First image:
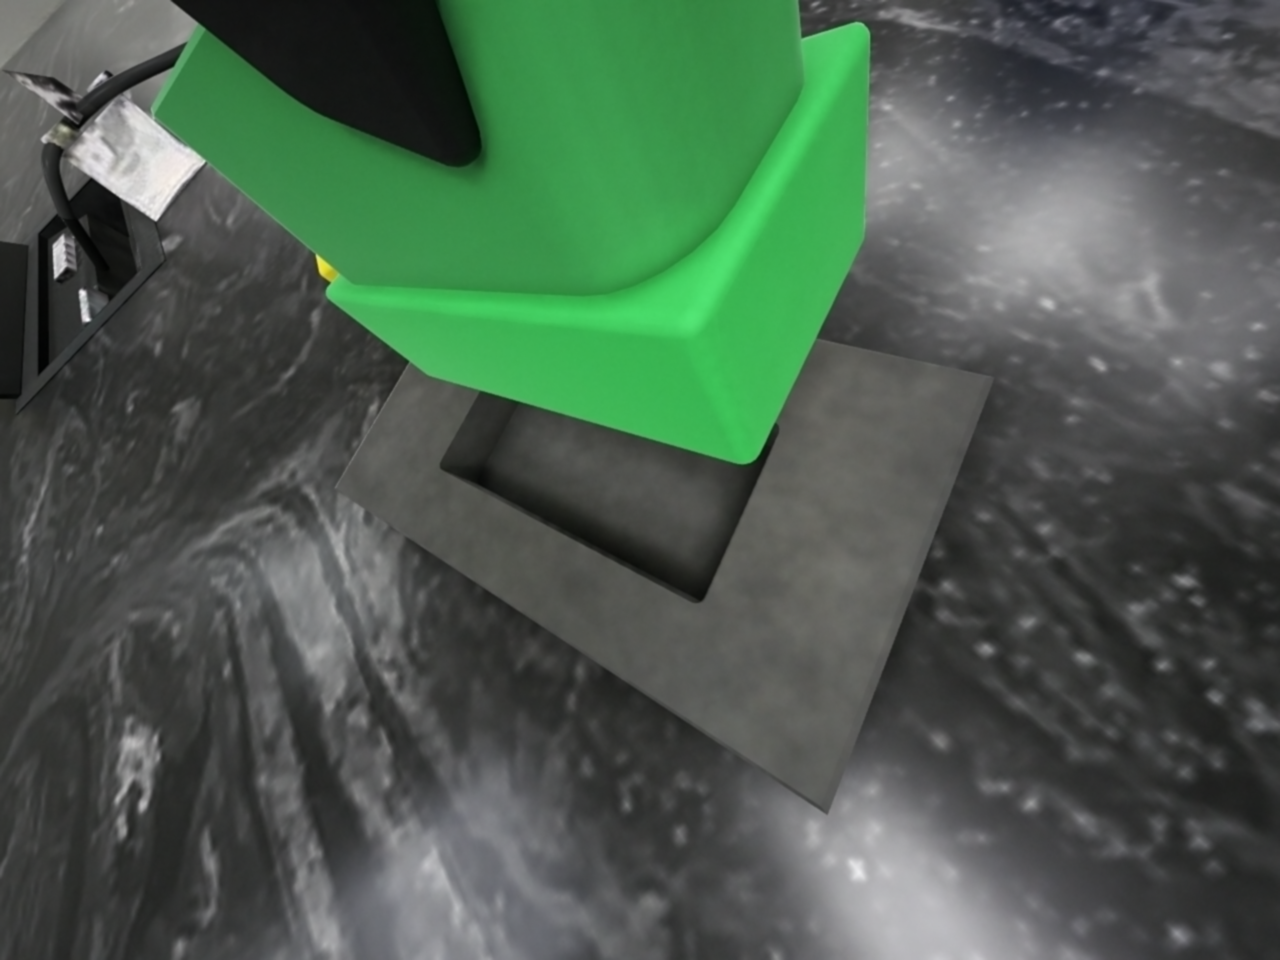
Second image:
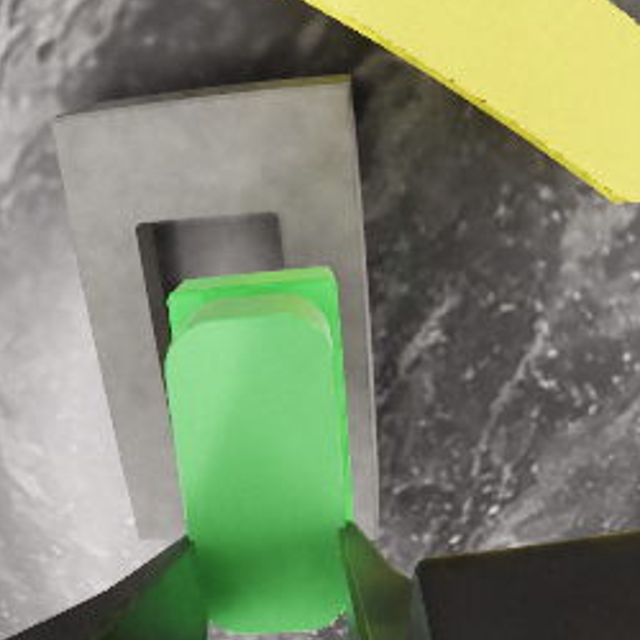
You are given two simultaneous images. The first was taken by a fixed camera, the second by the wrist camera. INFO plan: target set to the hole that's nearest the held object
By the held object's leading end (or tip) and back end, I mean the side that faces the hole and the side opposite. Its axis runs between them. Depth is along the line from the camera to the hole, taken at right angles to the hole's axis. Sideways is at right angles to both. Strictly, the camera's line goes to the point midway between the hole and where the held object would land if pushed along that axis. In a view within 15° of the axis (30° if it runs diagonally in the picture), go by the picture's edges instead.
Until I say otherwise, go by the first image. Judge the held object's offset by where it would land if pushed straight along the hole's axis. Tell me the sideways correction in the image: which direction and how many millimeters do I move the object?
Left, 15 mm

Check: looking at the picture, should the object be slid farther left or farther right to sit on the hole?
Farther left

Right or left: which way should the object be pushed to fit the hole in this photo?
It should be pushed to the left.

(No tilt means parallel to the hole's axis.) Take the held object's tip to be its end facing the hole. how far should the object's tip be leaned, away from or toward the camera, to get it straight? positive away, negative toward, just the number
+12°
